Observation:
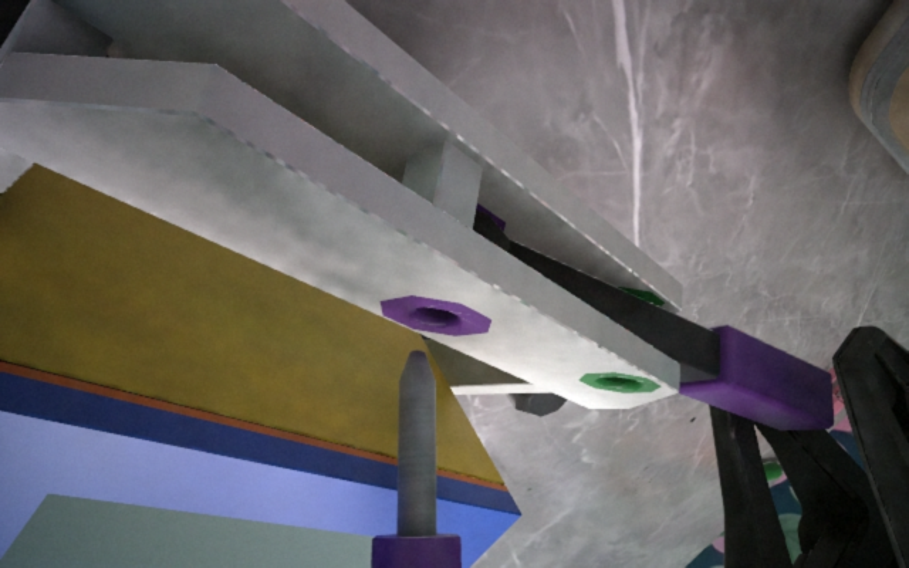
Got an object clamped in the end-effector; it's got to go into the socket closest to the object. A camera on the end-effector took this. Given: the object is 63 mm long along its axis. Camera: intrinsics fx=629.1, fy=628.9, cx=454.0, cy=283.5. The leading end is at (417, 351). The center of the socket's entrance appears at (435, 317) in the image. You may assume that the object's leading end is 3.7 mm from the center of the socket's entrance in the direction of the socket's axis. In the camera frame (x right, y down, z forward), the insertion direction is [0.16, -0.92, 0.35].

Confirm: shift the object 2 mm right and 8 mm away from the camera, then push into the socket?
No. That move goes the wrong way. Swing the object's rear end 10 degrees left, pivoting on its leading end. Move the object 2 mm right and 8 mm towards the camera. Then push it straight in.
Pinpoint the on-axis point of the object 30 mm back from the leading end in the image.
(416, 548)
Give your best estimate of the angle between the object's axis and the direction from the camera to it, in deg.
77 degrees
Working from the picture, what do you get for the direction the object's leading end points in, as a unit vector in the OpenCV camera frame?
[-0.02, -0.95, 0.32]
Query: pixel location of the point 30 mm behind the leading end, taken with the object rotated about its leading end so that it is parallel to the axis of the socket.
(381, 546)
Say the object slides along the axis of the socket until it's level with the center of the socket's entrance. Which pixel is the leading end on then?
(421, 329)
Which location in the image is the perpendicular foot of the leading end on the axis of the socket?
(431, 340)
